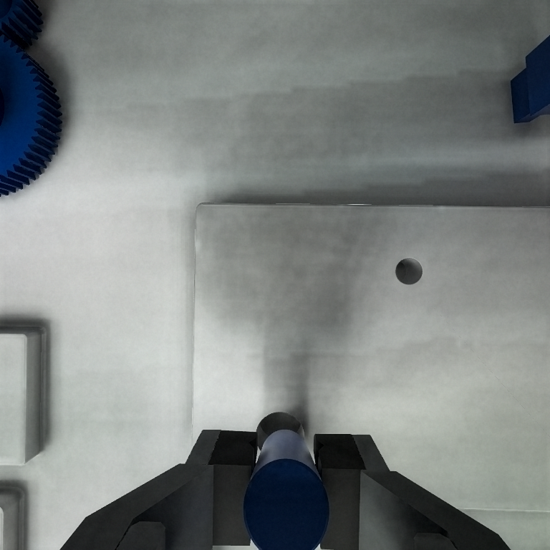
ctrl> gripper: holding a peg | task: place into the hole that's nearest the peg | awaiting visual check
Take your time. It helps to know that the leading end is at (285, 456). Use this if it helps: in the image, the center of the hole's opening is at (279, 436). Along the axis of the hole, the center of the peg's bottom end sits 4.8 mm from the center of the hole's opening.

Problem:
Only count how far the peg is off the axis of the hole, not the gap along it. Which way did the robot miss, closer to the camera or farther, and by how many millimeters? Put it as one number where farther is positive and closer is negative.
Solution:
+4.0 mm
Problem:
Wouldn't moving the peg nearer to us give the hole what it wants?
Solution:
Yes
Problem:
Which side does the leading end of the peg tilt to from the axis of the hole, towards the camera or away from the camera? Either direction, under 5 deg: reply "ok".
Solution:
away
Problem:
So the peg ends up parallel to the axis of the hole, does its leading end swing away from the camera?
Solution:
no
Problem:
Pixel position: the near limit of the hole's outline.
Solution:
(279, 412)
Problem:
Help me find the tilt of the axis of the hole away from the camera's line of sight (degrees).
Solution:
28 deg
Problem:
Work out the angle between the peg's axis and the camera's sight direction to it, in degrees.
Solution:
10 deg
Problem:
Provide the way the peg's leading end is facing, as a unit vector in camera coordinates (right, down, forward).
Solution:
[0.03, 0.35, 0.94]
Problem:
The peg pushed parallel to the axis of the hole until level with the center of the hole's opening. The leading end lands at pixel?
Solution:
(284, 447)
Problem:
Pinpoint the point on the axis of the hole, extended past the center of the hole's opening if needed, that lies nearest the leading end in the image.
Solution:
(279, 443)
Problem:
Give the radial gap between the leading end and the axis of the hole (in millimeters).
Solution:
4.4 mm
